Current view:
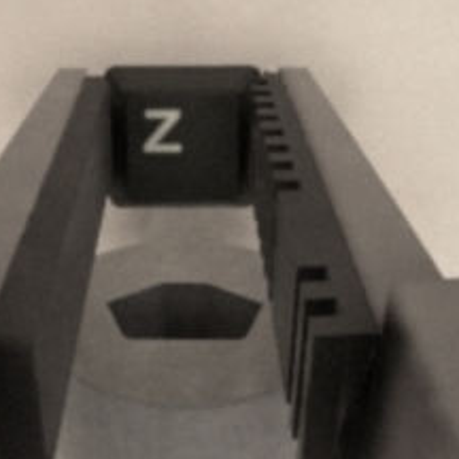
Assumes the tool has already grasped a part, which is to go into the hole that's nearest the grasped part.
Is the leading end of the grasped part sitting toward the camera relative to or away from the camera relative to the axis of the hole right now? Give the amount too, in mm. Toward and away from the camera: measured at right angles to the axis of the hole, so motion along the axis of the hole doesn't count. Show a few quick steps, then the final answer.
Leading end at (183, 212), hole at (184, 309)
Gap along the axis ≈ 9.9 mm
Pushed straight in, it lands at (182, 281)
Its miss has a component of 28.7 px away from the camera
Scale that way ≈ 4.32 px/mm
Offset = 28.7 / 4.32 = 6.6 mm
Answer: away, 6.6 mm
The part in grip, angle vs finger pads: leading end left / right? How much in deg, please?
0°
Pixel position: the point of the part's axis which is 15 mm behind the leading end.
(182, 97)
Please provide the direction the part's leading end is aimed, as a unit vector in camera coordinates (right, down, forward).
[0.01, 0.96, 0.29]
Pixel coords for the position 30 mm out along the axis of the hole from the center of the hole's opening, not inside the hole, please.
(187, 72)
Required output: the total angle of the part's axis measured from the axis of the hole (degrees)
1°
